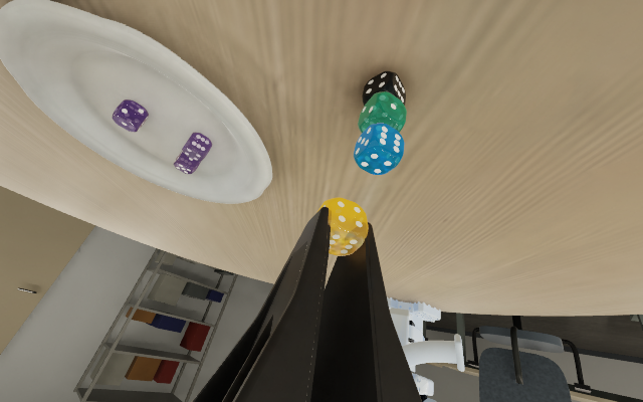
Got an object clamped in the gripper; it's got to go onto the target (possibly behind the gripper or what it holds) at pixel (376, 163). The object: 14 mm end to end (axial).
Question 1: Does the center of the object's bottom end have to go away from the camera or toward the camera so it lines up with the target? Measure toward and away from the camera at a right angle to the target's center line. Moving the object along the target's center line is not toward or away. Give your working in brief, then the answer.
Leading end at (338, 210), target at (376, 163)
Gap along the axis ≈ 19.8 mm
Pushed straight on, it lands at (348, 166)
Its miss has a component of 7.4 px away from the camera
Scale that way ≈ 1.69 px/mm
Offset = 7.4 / 1.69 = 4.4 mm
Final answer: toward
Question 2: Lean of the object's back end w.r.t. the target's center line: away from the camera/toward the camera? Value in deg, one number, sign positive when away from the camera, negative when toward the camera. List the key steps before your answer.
Leading end at (338, 210)
10 mm back along its center line: (339, 234)
If it were straight, that would be at (332, 237)
The difference has a component of 2.9 px toward the camera
At about 1.18 px/mm, that's 2.9 / 1.18 = 2.5 mm
Its back end leans asin(2.5 / 10) = 14° that way, so its leading end points away from the camera
Final answer: -14
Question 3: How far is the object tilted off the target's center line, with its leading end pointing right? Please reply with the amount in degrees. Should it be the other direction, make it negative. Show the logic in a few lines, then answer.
Leading end at (338, 210)
10 mm back along its center line: (339, 234)
If it were straight, that would be at (332, 237)
The difference has a component of 6.8 px right
At about 3.09 px/mm, that's 6.8 / 3.09 = 2.2 mm
Its back end leans asin(2.2 / 10) = 13° that way, so its leading end points left
Final answer: -13
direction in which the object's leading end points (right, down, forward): [0.01, -0.72, 0.70]
